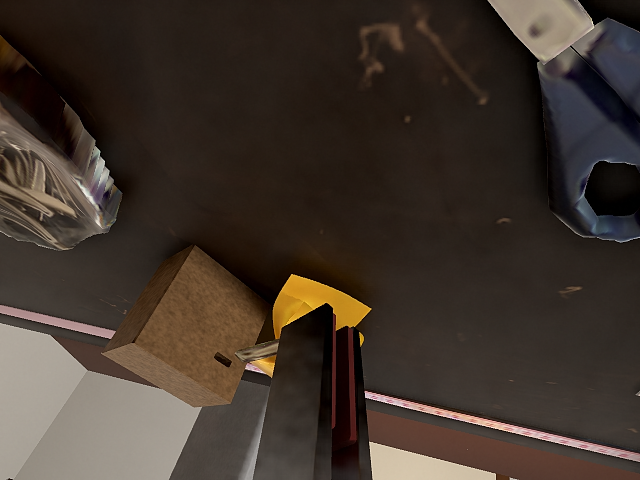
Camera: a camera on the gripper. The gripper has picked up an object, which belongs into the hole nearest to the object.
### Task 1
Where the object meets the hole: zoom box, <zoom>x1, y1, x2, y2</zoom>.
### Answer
<zoom>200, 320, 310, 430</zoom>
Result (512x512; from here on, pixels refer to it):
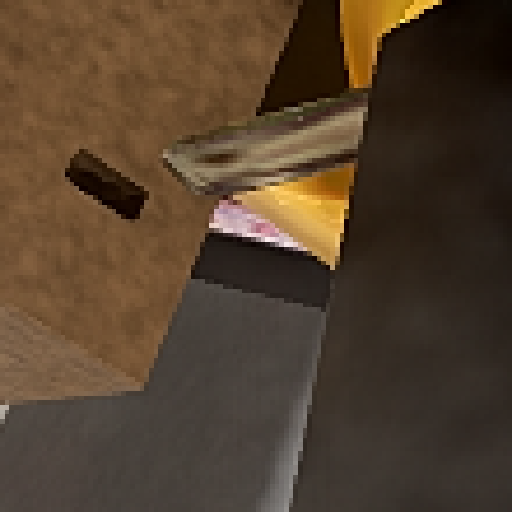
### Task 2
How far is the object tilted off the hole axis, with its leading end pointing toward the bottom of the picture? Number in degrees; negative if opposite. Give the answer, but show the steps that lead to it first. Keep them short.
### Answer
Leading end at [177, 173]
20 mm back along its center line: [315, 140]
If it were straight, that would be at [312, 144]
The difference has a component of 2.4 px toward the top of the picture
At about 11.73 px/mm, that's 2.4 / 11.73 = 0.2 mm
Its tail end leans asin(0.2 / 20) = 1° that way, so its leading end points toward the bottom of the picture
Final answer: +1
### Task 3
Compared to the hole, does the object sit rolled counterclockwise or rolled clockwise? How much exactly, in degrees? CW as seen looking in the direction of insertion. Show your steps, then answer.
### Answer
Across its leading end, its midline runs from [156, 151] to [197, 195]
Matched to the hole, that would run from [153, 157] to [200, 190]
So it's rolled about 12° clockwise
Final answer: 12 degrees clockwise
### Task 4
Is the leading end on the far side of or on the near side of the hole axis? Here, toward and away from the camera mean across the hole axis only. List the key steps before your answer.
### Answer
Leading end at [177, 173], hole at [106, 185]
Gap along the axis ≈ 9.0 mm
Pushed straight in, it lands at [122, 185]
Its miss has a component of 15.0 px to the far side
Scale that way ≈ 8.89 px/mm
Offset = 15.0 / 8.89 = 1.7 mm
Final answer: Far side
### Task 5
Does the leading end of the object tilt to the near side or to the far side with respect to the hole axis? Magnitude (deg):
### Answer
1 degree to the near side
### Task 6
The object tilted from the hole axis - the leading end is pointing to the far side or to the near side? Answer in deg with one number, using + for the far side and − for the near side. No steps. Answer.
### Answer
-1
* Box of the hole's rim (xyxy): [66, 150, 148, 219]
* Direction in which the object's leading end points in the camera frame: [-0.72, 0.31, 0.61]
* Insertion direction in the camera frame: [-0.71, 0.30, 0.63]
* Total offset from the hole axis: 1.7 mm
